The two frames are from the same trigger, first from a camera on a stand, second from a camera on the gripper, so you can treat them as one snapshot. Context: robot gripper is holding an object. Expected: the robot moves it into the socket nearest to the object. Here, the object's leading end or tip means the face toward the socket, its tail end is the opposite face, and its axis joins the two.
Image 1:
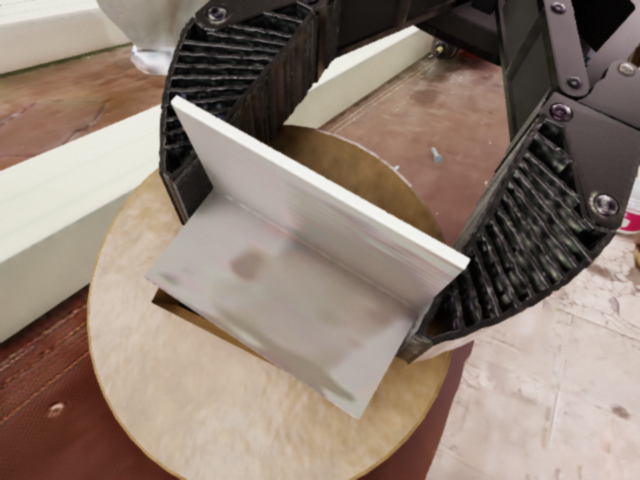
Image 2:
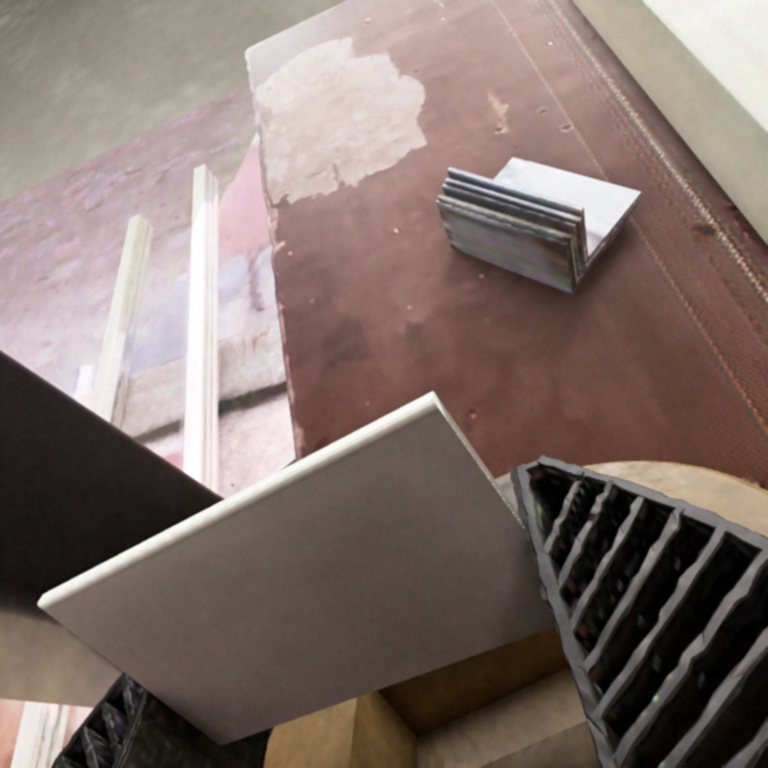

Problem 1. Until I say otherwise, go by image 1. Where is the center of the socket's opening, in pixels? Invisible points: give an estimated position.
[267, 298]
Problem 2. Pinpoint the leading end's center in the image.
[282, 292]
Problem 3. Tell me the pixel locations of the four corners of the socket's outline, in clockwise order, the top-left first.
[202, 206], [387, 293], [339, 399], [151, 302]
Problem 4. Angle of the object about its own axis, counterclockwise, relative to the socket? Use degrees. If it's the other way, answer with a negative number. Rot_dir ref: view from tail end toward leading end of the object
-6
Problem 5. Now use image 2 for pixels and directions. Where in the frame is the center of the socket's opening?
[498, 667]
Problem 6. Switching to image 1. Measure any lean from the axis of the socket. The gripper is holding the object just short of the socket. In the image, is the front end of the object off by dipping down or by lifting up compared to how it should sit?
down
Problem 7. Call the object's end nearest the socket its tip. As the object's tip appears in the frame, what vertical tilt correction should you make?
Tip tilted up
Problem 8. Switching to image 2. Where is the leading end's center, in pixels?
[387, 601]
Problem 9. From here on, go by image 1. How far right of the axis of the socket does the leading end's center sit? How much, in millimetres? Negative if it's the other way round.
+7.6
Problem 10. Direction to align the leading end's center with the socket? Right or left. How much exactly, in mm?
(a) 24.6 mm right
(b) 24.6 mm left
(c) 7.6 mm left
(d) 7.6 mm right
c
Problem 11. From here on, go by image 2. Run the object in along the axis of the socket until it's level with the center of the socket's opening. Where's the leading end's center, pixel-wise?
[465, 699]
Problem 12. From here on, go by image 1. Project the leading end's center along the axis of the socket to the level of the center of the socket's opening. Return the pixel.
[294, 298]
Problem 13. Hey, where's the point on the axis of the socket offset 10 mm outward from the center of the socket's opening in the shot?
[261, 295]
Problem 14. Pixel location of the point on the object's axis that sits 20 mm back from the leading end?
[274, 267]
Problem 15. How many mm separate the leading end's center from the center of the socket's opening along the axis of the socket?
22.9 mm
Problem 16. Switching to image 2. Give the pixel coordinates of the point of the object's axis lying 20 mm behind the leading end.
[311, 517]
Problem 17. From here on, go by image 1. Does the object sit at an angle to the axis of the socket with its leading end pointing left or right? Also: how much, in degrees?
3° left
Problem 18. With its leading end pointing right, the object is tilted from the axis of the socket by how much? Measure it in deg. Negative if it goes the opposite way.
-3
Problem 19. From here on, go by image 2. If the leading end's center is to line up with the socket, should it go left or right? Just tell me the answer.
right
